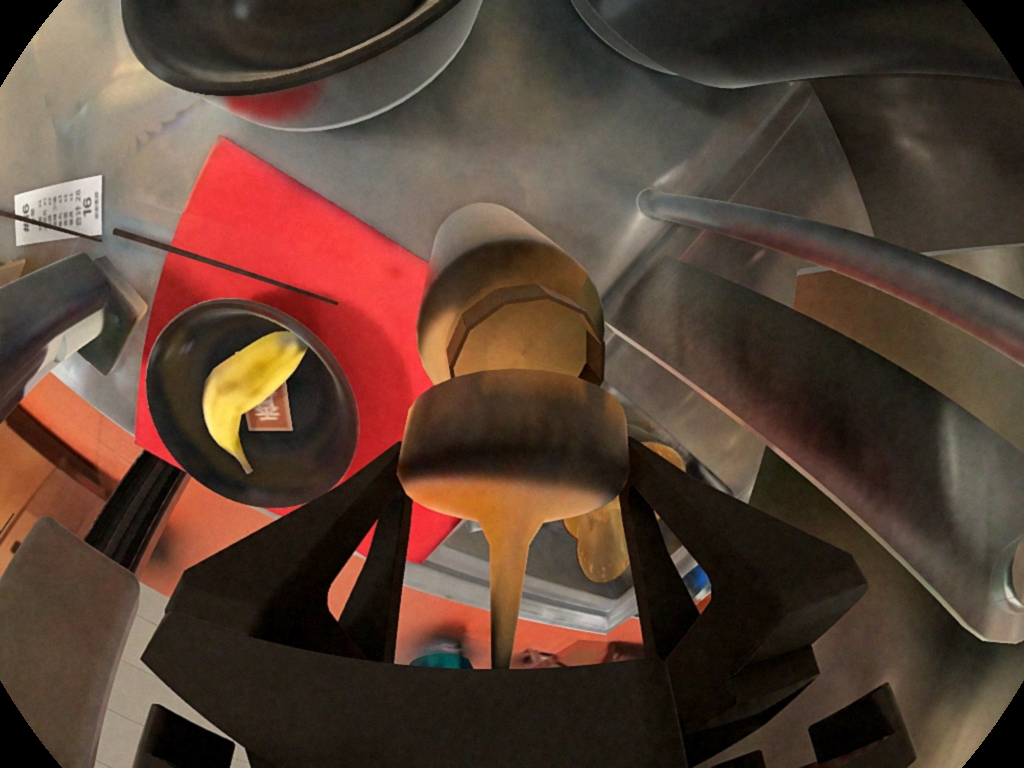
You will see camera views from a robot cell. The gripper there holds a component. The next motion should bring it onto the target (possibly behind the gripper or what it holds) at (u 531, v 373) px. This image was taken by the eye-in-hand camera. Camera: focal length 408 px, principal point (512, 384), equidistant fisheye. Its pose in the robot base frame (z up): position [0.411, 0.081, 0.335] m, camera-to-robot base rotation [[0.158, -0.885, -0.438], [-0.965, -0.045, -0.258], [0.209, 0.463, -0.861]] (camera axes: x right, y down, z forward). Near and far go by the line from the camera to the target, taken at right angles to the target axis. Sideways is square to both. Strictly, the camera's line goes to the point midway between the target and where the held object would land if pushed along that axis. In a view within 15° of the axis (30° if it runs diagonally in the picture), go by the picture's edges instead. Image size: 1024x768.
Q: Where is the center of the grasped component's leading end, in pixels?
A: (516, 433)
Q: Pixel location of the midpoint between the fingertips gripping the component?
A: (515, 456)
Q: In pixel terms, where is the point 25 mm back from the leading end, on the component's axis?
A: (517, 519)
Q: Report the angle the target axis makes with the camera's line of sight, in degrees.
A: 30
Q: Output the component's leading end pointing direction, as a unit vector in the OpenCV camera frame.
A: [0.00, -0.83, 0.56]
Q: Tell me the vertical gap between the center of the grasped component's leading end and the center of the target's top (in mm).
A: 28
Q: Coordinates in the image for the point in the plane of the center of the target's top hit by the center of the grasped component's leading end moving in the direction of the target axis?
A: (499, 387)
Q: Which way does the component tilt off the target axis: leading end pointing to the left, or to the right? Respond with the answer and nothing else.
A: Right
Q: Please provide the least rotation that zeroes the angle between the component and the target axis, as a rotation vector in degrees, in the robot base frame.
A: [7, 29, 0]
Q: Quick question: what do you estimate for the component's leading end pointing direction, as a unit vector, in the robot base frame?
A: [0.49, -0.11, -0.87]
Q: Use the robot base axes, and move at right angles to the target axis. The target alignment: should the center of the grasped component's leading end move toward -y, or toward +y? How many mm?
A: 10 mm -y
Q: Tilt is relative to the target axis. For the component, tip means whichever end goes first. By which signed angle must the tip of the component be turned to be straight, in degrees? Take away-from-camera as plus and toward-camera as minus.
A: +22°
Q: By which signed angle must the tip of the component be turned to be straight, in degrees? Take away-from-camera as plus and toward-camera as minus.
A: +22°
